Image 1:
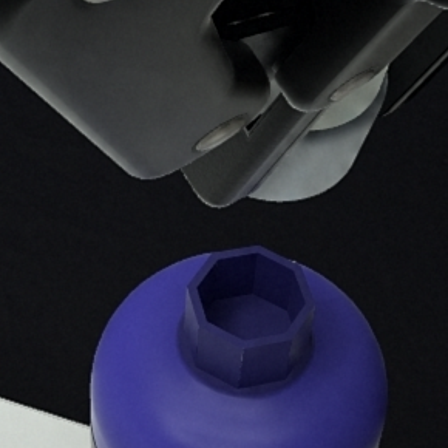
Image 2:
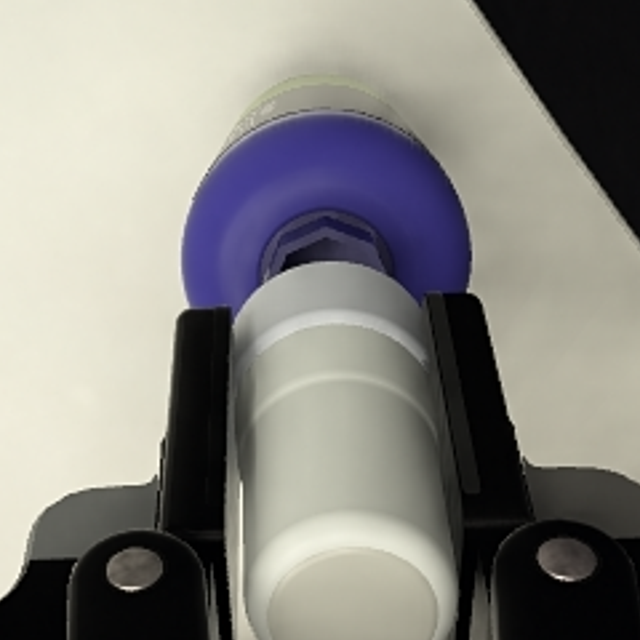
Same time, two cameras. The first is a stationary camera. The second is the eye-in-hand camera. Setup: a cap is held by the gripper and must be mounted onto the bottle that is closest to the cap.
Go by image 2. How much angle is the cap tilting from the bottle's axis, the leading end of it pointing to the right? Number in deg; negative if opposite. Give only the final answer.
-2

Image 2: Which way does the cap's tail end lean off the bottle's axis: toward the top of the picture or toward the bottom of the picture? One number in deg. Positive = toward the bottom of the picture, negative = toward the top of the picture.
12

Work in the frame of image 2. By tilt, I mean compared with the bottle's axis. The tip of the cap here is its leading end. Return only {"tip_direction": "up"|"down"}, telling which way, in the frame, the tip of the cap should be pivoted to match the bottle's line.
{"tip_direction": "down"}

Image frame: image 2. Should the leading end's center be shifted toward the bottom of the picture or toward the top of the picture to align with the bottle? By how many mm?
Down, 1 mm

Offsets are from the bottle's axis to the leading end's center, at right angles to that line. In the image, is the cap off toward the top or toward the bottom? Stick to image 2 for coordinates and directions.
Top
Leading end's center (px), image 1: [267, 123]
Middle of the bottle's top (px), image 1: [251, 295]
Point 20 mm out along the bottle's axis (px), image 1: [262, 212]
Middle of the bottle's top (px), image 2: [327, 293]
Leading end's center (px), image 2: [329, 353]
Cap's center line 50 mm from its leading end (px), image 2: [351, 607]
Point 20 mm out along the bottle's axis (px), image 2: [329, 324]
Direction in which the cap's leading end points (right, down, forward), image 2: [0.03, -0.48, 0.88]
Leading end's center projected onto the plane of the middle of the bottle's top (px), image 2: [325, 288]
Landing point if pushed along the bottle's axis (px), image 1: [246, 293]

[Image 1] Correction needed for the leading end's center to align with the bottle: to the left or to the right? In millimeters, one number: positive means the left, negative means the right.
-1
